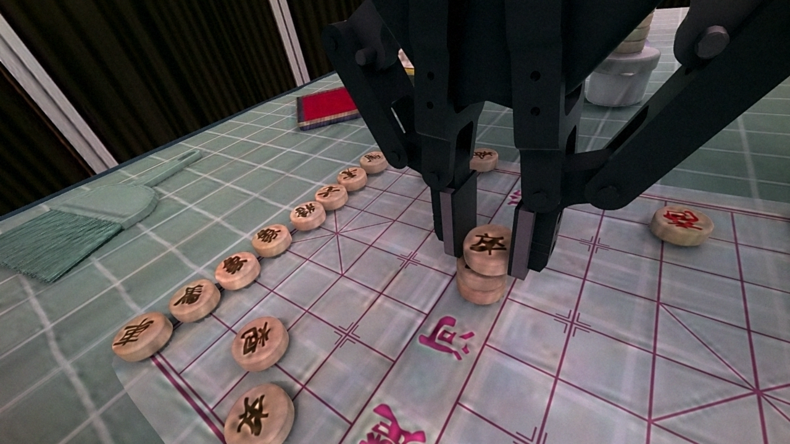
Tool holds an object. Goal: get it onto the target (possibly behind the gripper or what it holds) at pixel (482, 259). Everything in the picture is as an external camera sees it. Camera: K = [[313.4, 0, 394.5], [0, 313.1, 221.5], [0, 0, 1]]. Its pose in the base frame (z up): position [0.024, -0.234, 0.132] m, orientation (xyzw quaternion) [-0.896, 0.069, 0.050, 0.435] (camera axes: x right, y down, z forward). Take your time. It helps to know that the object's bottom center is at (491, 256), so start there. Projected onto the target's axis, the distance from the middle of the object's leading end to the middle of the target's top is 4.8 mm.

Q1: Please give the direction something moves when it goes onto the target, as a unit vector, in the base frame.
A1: [0.00, 0.00, -1.00]
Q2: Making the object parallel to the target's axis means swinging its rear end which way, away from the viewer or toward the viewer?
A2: Away
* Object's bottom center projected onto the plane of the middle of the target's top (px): (490, 262)
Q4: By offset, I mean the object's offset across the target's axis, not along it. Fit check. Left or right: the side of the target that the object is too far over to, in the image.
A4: Right
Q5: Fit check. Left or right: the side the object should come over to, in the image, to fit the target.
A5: Left
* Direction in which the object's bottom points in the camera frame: [0.21, 0.72, 0.66]
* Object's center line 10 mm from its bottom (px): (490, 241)
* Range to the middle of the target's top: 16.2 cm
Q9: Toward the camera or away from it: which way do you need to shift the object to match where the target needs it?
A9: Away
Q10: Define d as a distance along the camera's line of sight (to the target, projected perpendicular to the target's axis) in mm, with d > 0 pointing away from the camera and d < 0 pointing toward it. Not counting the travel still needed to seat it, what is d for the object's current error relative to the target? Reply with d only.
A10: -2.0
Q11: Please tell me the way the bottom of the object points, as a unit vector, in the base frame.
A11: [0.06, 0.06, -1.00]
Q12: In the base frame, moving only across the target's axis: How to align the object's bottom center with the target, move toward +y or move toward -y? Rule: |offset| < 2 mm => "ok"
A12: +y
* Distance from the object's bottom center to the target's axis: 4.5 mm
